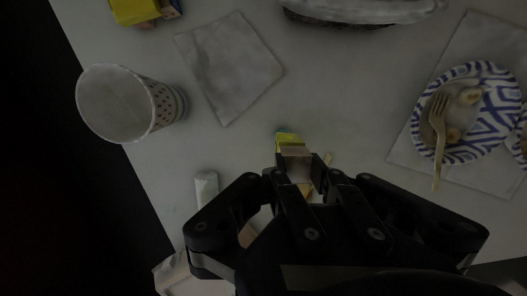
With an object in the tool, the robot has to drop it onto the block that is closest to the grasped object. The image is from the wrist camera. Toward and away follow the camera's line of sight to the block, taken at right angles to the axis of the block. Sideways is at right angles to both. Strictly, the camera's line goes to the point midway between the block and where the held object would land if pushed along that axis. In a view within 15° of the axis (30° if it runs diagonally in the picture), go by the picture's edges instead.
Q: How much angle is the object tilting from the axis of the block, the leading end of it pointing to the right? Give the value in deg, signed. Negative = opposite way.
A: -1
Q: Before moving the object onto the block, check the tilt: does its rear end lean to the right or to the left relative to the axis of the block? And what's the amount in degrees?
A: 1° right
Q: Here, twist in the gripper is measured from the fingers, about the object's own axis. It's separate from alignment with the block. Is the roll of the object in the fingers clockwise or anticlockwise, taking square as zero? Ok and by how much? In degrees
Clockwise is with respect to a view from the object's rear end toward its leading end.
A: 0°
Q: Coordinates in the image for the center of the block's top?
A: (290, 155)
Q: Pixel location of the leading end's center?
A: (291, 158)
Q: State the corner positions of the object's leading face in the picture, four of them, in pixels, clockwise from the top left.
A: (278, 145), (305, 145), (303, 169), (277, 170)
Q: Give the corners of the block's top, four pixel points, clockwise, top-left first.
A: (278, 141), (305, 143), (302, 168), (276, 167)
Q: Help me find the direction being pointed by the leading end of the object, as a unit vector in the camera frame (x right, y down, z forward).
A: [-0.02, -0.33, 0.94]
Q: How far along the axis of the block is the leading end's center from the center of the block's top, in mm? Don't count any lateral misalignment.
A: Can't tell exactly at this size: about 0 to 18 mm. A closer look would help.
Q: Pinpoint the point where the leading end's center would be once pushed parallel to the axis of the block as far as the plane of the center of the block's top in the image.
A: (290, 156)
